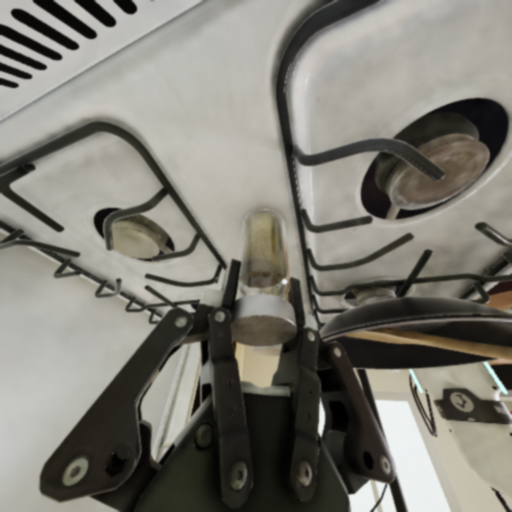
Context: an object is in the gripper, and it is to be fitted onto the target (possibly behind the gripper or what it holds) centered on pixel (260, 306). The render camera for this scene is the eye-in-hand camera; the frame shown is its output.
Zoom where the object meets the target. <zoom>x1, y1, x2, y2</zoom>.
<zoom>200, 260, 300, 360</zoom>
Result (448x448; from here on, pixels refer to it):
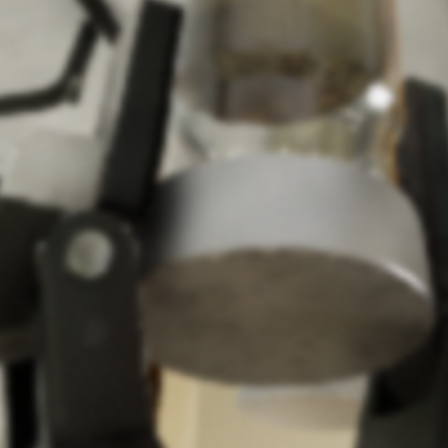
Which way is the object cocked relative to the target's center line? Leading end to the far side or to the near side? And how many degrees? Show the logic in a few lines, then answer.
If it were straight, the object would be seen about 67° from end-on
It's seen about 61° from end-on
Its tail end leans 67 - 61 = 6° to the near side, so its leading end points to the far side
So: 6° to the far side
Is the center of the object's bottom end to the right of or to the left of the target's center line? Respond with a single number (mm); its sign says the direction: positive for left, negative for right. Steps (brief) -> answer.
Leading end at (271, 236), target at (272, 207)
Gap along the axis ≈ 5.6 mm
Pushed straight on, it lands at (272, 202)
Its miss has a component of 0.1 px right
Scale that way ≈ 6.37 px/mm
Offset = 0.1 / 6.37 = 0.0 mm
So: 0.0
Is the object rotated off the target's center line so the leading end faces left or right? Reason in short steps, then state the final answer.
Leading end at (271, 236)
10 mm back along its center line: (272, 301)
If it were straight, that would be at (268, 304)
The difference has a component of 3.2 px right
At about 7.03 px/mm, that's 3.2 / 7.03 = 0.5 mm
Its tail end leans asin(0.5 / 10) = 3° that way, so its leading end points left
So: Left
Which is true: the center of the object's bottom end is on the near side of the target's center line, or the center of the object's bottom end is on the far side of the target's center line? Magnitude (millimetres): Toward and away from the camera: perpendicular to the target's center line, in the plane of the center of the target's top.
1.8 mm to the near side
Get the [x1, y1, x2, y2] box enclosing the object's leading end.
[123, 149, 419, 303]
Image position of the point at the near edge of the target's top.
(274, 145)
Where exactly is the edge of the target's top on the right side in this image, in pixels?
(397, 213)
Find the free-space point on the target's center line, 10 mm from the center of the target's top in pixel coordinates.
(270, 270)
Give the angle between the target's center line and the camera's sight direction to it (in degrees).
65
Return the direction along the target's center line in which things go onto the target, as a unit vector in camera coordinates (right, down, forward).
[0.06, -0.75, 0.65]
